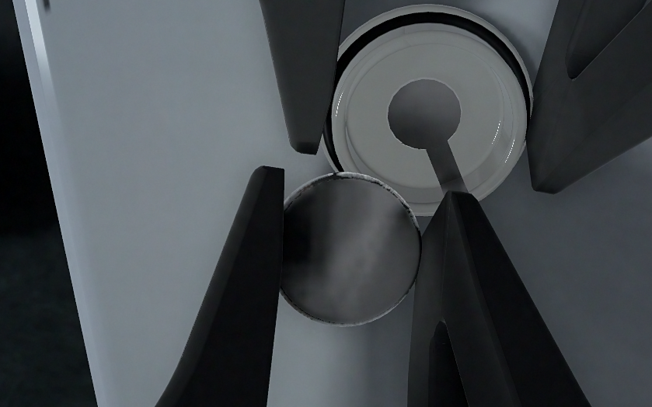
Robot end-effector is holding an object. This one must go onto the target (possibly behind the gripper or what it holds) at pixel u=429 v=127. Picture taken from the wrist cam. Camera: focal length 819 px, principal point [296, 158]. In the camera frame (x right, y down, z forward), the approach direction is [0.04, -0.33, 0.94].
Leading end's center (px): [342, 246]
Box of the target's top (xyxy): [331, 30, 528, 217]
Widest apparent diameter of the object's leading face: 152 px
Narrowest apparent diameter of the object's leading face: 148 px
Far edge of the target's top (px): [443, 216]
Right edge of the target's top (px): [528, 109]
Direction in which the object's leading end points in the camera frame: [-0.08, -0.09, 0.99]
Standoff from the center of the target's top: 3.9 mm
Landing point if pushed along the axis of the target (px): [342, 234]
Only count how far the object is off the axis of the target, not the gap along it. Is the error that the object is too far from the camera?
Yes
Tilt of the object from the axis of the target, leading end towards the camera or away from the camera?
Away
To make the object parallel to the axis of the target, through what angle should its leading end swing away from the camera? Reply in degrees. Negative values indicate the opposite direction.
-12
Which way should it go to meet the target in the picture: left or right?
Right
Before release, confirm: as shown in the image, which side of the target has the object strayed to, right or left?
Left
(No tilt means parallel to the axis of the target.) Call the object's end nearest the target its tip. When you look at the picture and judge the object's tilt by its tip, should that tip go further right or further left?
The tip should go further right.
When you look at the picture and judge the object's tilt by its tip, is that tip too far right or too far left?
The tip is too far left.
